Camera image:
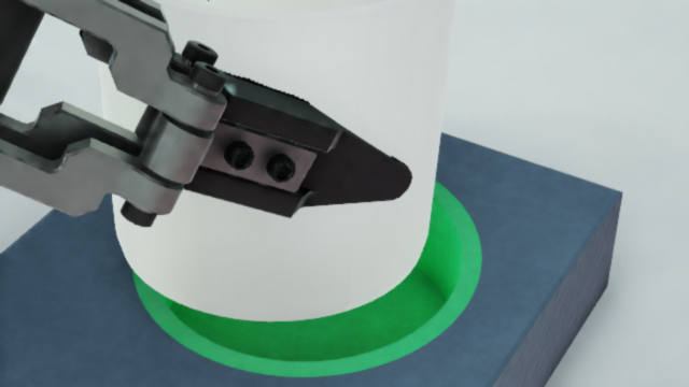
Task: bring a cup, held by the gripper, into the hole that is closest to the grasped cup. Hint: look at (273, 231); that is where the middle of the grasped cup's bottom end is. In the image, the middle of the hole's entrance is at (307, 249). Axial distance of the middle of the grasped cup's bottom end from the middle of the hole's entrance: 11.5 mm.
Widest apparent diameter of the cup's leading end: 304 px
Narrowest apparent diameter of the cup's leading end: 170 px
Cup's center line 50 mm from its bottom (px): (275, 49)
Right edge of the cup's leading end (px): (423, 231)
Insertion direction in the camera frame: [0.00, 0.78, 0.63]
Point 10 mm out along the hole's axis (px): (306, 219)
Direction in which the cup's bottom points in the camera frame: [-0.04, 0.84, 0.54]
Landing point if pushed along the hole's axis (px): (274, 266)

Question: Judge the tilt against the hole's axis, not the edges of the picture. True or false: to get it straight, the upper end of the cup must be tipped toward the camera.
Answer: True

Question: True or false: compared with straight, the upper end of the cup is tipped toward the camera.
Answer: False

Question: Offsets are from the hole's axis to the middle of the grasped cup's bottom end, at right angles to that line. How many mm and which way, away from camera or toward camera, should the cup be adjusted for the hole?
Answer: 6.1 mm away from the camera.

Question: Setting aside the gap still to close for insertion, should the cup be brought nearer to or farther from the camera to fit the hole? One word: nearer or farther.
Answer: farther

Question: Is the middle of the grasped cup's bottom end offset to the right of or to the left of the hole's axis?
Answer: Left

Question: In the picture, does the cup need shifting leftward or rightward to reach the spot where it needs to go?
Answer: It needs shifting rightward.
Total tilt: 7°
